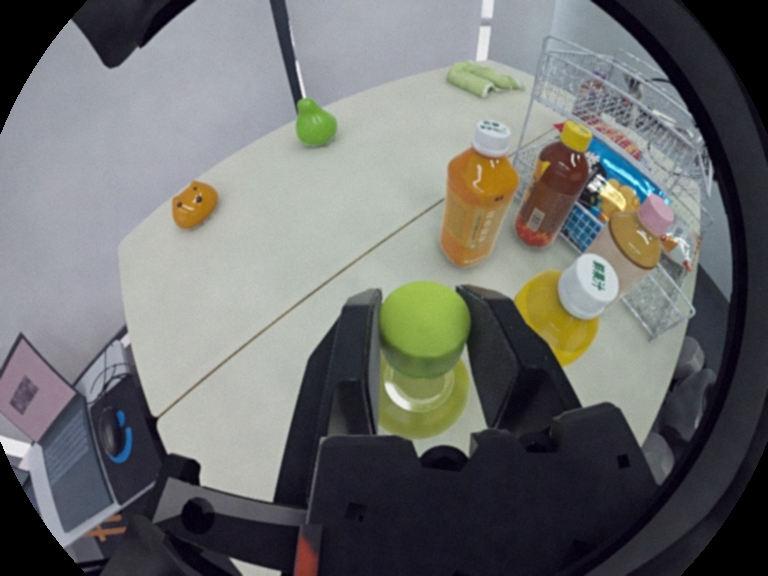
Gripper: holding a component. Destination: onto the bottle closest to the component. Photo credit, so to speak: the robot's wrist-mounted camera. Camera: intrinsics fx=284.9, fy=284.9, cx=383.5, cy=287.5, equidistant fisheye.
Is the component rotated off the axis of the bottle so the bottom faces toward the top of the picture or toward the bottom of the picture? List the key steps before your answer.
Bottom at (422, 343)
10 mm back along its center line: (423, 328)
If it were straight, that would be at (423, 333)
The difference has a component of 5.3 px toward the top of the picture
At about 2.87 px/mm, that's 5.3 / 2.87 = 1.8 mm
Its top leans asin(1.8 / 10) = 10° that way, so its bottom points toward the bottom of the picture
=> Down
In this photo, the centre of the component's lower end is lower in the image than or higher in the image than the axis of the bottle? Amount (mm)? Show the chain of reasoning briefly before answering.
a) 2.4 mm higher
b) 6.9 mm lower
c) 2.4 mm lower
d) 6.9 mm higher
Bottom at (422, 343), bottle at (421, 369)
Gap along the axis ≈ 12.7 mm
Pushed straight on, it lands at (420, 352)
Its miss has a component of 16.8 px toward the top of the picture
Scale that way ≈ 2.43 px/mm
Offset = 16.8 / 2.43 = 6.9 mm
=> d
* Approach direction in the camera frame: [0.07, 0.48, 0.87]
